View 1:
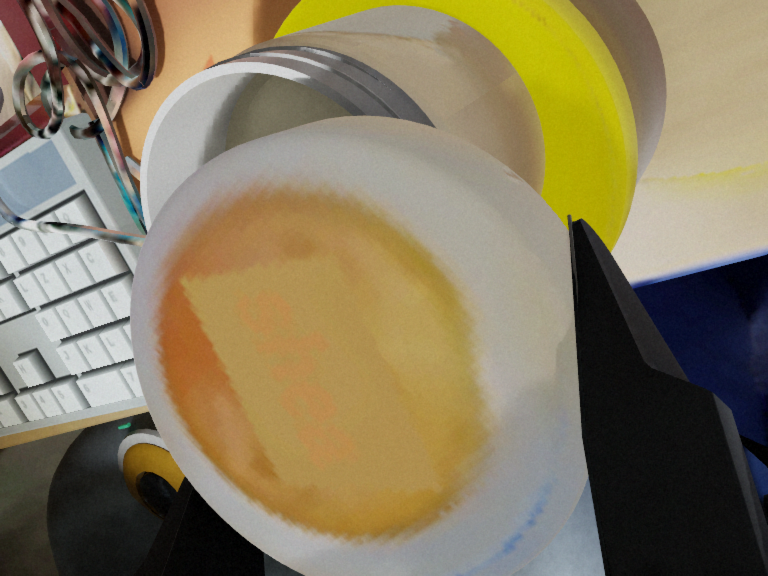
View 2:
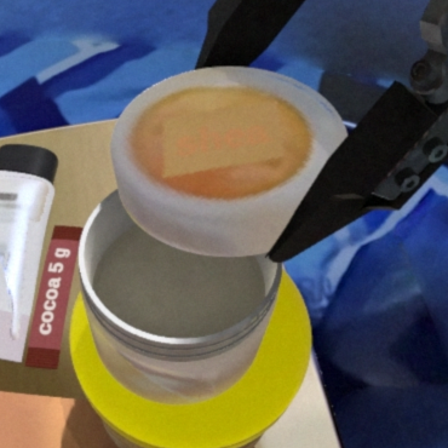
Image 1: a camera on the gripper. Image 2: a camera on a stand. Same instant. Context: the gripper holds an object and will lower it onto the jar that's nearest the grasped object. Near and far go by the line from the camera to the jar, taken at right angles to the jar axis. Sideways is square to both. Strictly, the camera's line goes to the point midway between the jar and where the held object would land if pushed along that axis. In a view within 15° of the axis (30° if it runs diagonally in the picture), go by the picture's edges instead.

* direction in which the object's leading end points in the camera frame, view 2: [-0.01, 0.53, 0.85]
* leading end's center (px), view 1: [377, 345]
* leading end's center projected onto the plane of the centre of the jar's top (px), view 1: [410, 310]
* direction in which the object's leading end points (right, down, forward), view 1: [0.39, -0.33, 0.86]
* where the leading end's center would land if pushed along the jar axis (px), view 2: [225, 192]
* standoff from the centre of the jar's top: 11.4 mm
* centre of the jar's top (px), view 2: [181, 249]

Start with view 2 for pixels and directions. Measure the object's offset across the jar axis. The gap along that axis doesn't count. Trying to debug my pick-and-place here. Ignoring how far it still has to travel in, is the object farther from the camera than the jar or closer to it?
Farther

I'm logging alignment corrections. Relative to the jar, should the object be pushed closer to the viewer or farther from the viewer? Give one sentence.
It should be pushed closer to the viewer.

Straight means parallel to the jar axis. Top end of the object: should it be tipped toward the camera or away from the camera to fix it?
toward
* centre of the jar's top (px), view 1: [277, 243]
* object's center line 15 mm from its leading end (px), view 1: [333, 389]
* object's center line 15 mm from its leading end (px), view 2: [229, 131]
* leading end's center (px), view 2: [229, 169]

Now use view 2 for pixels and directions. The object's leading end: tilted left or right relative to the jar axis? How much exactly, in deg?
right, 7 degrees

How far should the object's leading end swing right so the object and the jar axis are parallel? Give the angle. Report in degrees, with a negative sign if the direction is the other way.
-7

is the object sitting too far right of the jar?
yes
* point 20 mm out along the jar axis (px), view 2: [183, 209]

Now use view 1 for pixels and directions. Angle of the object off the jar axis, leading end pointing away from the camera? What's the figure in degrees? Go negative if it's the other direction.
8

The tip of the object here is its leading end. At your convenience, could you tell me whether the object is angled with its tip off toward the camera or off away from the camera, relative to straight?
Away
